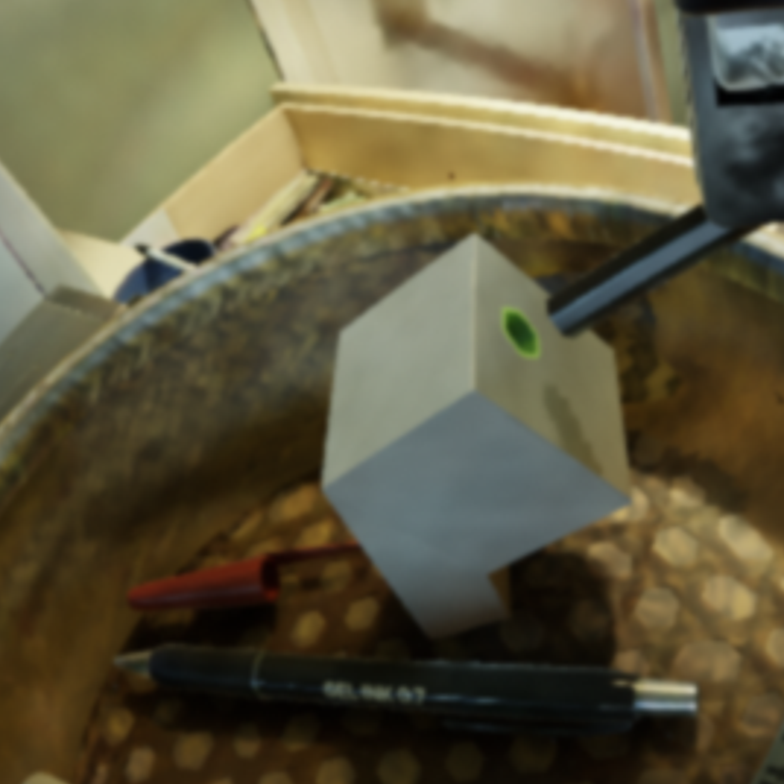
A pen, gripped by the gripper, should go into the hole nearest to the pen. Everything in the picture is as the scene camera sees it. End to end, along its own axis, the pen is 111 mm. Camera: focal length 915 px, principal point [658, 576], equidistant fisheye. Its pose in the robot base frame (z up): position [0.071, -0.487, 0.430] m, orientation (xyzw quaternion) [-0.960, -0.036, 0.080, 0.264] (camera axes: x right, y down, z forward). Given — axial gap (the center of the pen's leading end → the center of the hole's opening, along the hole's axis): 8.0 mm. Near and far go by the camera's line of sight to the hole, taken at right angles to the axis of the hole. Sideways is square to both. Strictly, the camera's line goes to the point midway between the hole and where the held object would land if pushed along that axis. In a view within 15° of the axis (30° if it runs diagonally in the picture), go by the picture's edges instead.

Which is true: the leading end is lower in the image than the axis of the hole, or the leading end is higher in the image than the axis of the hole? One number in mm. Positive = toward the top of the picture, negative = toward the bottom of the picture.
-2
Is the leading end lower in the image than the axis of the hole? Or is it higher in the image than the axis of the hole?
lower
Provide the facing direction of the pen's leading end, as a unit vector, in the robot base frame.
[-0.87, -0.20, -0.45]
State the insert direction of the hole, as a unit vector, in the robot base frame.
[-0.88, -0.18, -0.44]
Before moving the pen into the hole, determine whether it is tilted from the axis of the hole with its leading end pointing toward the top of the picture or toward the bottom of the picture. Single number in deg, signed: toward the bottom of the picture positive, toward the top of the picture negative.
+1
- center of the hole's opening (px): [521, 332]
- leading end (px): [561, 318]
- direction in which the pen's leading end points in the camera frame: [-0.82, 0.38, 0.43]
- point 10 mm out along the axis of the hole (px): [566, 304]
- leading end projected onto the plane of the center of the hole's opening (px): [524, 340]
